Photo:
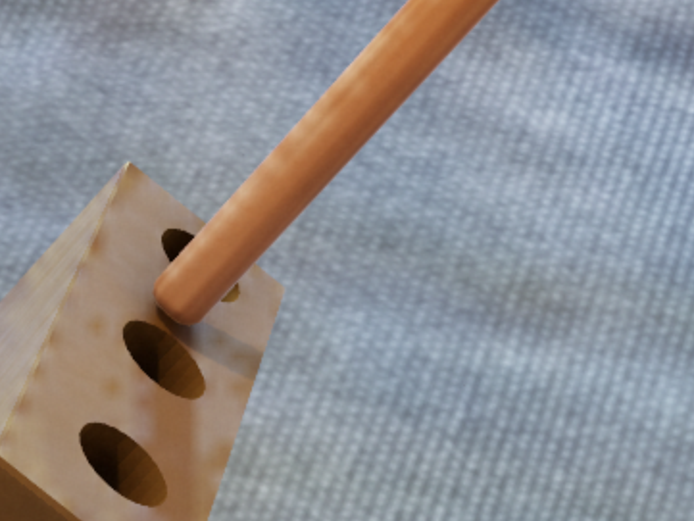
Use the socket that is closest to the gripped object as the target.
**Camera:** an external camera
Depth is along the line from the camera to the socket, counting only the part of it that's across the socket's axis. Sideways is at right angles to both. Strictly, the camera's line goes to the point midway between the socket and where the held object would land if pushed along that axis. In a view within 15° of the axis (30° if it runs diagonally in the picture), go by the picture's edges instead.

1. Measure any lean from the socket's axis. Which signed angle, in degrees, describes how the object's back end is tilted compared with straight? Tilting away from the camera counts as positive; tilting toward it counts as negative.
+16°

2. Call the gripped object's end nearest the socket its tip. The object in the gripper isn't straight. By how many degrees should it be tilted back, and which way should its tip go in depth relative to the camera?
16°, tip away from the camera

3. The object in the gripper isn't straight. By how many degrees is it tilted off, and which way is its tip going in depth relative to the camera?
16°, tip toward the camera

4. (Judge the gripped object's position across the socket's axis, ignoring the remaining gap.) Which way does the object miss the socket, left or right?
left

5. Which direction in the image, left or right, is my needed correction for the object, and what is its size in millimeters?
Right, 3 mm

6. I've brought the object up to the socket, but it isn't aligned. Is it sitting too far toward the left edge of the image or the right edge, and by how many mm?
The left edge, 3 mm

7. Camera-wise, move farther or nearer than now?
Nearer
